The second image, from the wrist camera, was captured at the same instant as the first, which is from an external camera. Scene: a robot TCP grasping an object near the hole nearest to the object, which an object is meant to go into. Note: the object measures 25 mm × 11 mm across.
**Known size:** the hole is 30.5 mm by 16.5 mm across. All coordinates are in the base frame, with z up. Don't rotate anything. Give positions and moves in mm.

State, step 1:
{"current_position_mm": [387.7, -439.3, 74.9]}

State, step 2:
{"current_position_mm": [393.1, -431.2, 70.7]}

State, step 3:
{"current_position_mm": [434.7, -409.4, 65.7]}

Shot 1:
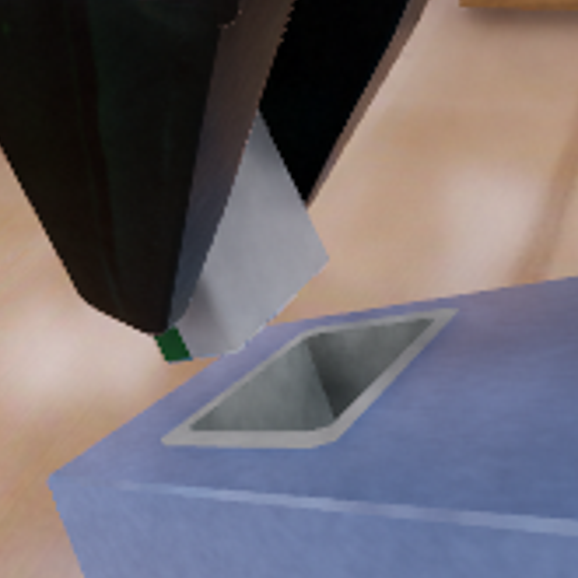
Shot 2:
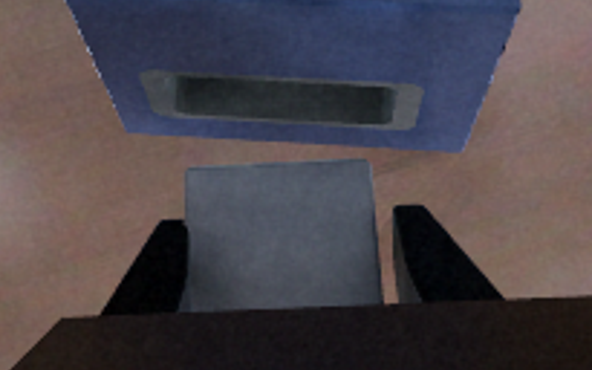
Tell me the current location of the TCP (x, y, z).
[434.7, -409.4, 65.7]

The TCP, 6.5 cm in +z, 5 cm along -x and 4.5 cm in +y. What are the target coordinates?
[384.7, -364.4, 130.7]
